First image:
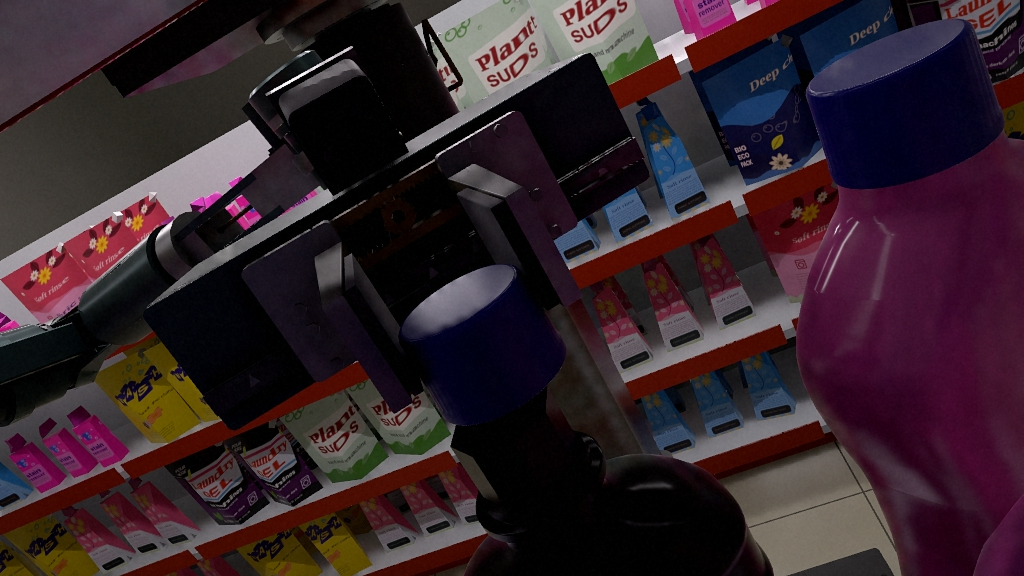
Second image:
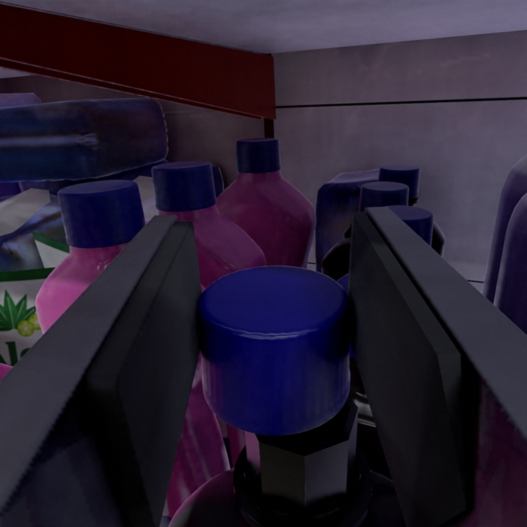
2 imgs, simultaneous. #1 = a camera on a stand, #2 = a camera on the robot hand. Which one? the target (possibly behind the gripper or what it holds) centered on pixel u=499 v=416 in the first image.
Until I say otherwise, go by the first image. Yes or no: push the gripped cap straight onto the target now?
No. Shift the gripped cap 4.8 mm left. Then push it straight on.
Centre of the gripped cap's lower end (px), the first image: (503,377)
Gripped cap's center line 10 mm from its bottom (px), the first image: (479,337)
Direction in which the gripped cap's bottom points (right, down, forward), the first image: [0.46, 0.82, 0.34]
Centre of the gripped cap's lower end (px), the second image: (275,379)
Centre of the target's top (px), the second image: (300,408)
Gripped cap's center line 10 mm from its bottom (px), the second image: (274,336)
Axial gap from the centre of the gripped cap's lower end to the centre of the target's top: 7.2 mm
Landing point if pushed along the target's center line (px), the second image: (277,407)
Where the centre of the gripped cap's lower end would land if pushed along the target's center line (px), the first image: (519,404)
